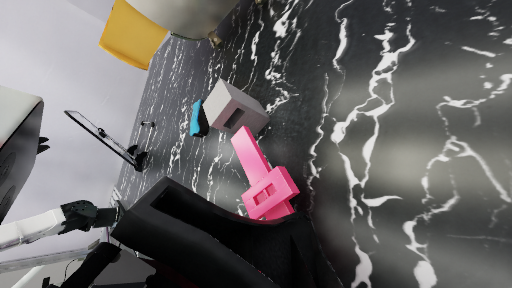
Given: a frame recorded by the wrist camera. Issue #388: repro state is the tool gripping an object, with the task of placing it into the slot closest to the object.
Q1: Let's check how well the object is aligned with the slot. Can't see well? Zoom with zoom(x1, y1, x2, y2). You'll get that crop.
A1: zoom(180, 50, 320, 190)
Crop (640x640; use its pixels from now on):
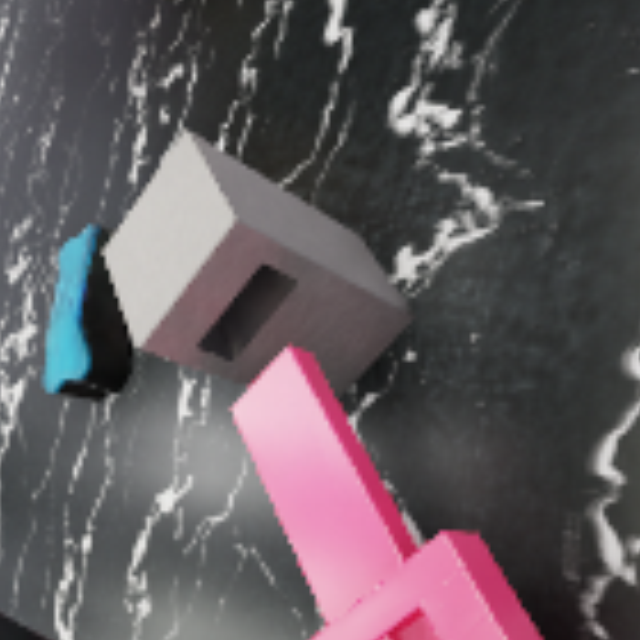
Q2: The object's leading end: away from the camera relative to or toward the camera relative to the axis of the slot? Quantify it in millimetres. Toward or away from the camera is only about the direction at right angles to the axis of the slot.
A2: Away, 9.4 mm
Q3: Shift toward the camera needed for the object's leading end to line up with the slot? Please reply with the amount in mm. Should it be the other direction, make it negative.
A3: 9.4
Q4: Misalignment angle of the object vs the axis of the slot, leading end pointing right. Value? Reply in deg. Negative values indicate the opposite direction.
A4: 0
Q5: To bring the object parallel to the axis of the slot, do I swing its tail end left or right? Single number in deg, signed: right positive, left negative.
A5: 0
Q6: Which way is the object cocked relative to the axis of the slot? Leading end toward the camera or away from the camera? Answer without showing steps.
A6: Toward
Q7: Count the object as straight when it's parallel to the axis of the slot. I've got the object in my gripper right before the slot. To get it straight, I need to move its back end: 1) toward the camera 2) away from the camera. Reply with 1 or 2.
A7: 1
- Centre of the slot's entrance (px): (247,314)
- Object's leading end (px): (269,380)
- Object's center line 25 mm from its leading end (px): (307,455)
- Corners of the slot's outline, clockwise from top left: (262,262), (300,281), (233,361), (194,347)
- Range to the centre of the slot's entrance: 20.0 cm
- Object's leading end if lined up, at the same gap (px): (266,353)
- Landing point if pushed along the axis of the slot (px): (250,341)
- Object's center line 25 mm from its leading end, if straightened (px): (304,451)
